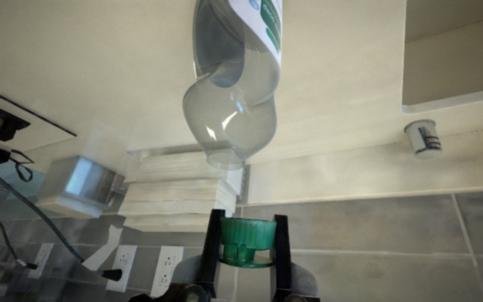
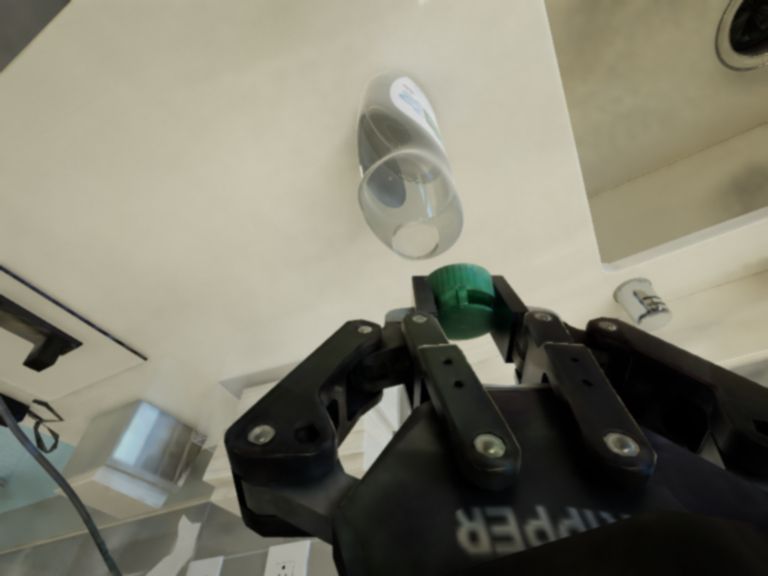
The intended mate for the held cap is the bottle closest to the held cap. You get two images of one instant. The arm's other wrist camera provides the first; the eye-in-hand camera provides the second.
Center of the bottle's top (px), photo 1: (226, 156)
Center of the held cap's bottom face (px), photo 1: (248, 219)
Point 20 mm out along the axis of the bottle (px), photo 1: (222, 187)
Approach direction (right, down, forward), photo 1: [0.09, -0.88, 0.47]
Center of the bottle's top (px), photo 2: (415, 238)
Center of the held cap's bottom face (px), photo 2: (456, 283)
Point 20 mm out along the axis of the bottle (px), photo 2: (417, 262)
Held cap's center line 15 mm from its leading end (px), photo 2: (461, 313)
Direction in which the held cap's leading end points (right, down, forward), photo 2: [-0.01, -0.83, 0.56]
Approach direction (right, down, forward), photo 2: [0.00, -0.67, 0.75]
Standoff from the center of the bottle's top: 36 mm
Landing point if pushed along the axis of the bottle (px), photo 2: (446, 237)
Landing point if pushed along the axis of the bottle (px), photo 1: (252, 157)
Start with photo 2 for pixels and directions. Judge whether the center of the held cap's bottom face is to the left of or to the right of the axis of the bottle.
Right
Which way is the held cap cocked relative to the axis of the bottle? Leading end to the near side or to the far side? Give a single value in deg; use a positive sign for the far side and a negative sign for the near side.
-14
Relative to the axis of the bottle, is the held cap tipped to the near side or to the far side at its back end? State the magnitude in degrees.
14° to the far side
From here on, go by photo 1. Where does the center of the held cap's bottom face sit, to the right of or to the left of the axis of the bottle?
Right
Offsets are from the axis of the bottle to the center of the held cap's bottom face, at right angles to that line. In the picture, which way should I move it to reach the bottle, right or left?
left
